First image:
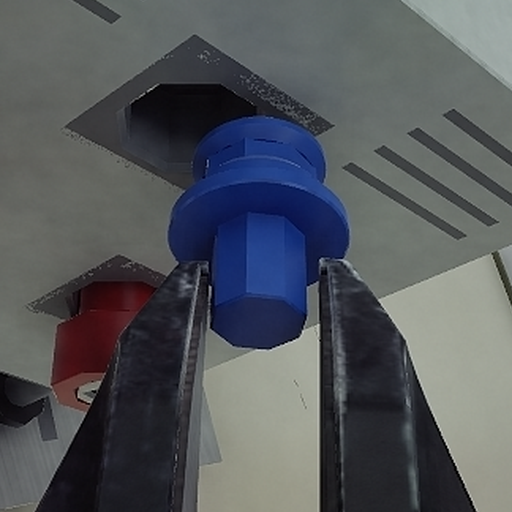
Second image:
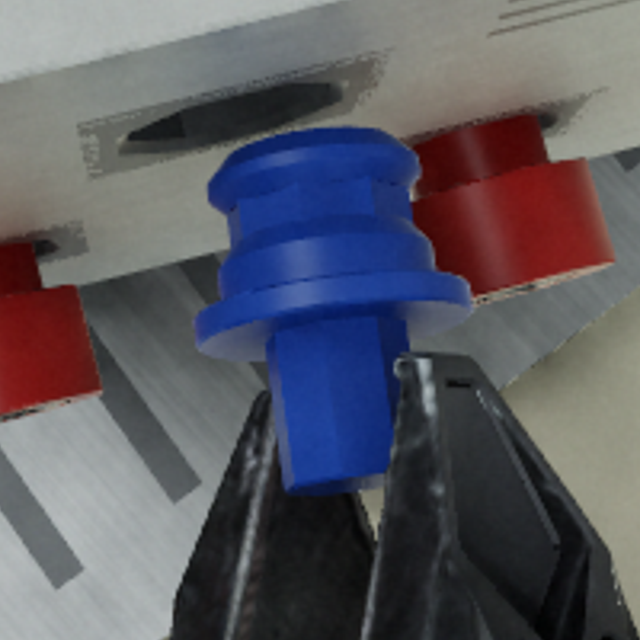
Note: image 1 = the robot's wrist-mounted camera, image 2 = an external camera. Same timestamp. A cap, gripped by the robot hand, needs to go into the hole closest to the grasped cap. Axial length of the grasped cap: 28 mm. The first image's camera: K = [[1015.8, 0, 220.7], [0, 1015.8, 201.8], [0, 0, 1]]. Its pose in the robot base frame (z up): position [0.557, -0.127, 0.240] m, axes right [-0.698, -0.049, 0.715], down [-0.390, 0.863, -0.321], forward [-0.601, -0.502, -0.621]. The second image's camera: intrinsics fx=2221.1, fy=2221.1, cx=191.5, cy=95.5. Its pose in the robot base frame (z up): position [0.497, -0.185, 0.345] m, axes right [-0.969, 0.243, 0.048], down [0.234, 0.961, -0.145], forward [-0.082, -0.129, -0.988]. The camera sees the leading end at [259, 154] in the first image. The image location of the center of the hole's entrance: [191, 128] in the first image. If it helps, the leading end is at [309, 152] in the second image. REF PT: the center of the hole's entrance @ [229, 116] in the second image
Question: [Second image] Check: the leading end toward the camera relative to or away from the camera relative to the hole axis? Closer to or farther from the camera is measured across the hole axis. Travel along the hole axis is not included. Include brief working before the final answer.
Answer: The second image: leading end at [309, 152], hole at [229, 116]
The first image: leading end at [259, 154], hole at [191, 128]
Let g be the gap along the axis, d the offset away from the second image's camera, and s the offset to the right in the second image
s ≈ 5.9 mm
In the second image it looks 4.6 mm out along the axis: 0.98 g + 0.18 d = 4.6
In the first image it looks 9.3 mm across the axis (right is positive): -0.6 d + 0.8 s = 9.3
Solving: g = 6.1 mm, d = -7.6 mm
Answer: toward

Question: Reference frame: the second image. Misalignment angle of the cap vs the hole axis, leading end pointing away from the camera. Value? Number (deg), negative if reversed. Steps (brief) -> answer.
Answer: If it were straight, the cap would be seen about 81° from end-on
It's seen about 75° from end-on
Its rear end leans 81 - 75 = 6° toward the camera, so its leading end points away from the camera
Answer: +6

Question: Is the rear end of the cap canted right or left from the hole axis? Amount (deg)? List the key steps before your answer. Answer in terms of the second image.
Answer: Leading end at [309, 152]
20 mm back along its center line: [342, 386]
If it were straight, that would be at [371, 383]
The difference has a component of 29.1 px left
At about 12.19 px/mm, that's 29.1 / 12.19 = 2.4 mm
Its rear end leans asin(2.4 / 20) = 7° that way, so its leading end points right
Answer: 7° left

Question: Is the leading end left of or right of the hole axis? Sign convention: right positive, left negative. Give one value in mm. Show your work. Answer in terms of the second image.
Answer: Leading end at [309, 152], hole at [229, 116]
Gap along the axis ≈ 6.1 mm
Pushed straight in, it lands at [291, 83]
Its miss has a component of 67.7 px right
Scale that way ≈ 11.56 px/mm
Offset = 67.7 / 11.56 = 5.9 mm
Answer: +5.9
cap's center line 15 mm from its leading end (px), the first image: [258, 239]
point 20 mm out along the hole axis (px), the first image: [188, 251]
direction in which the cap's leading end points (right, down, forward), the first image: [0.03, -0.74, 0.67]
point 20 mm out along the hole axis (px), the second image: [287, 336]
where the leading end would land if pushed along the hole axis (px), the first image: [258, 119]
